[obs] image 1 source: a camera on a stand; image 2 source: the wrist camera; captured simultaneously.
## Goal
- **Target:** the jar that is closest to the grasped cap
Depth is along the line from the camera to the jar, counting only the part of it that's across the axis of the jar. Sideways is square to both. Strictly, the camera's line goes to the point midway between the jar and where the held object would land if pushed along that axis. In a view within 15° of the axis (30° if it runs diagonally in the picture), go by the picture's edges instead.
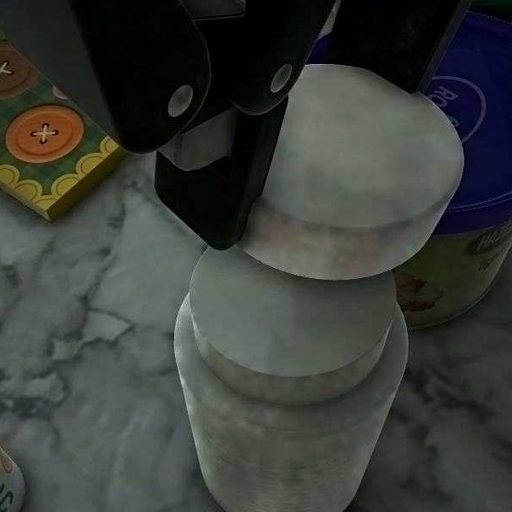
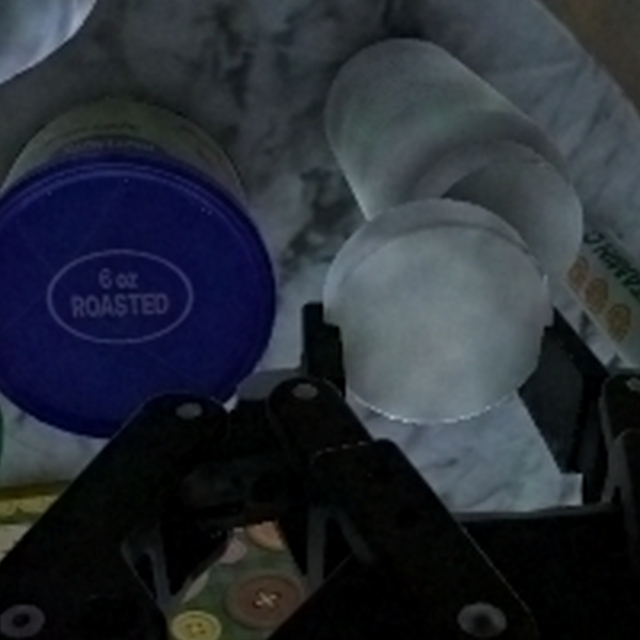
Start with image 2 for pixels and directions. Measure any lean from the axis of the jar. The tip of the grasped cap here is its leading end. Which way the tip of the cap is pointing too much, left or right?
It points too much to the right.
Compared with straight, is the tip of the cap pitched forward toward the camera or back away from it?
The tip is pitched back away from the camera.
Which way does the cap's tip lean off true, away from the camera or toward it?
Away
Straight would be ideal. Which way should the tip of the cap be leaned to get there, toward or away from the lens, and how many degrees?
Toward the lens, 9°
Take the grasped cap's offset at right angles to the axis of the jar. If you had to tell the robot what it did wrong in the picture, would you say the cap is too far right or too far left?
I'd say it's too far left.
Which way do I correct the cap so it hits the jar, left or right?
right
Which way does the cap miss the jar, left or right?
left
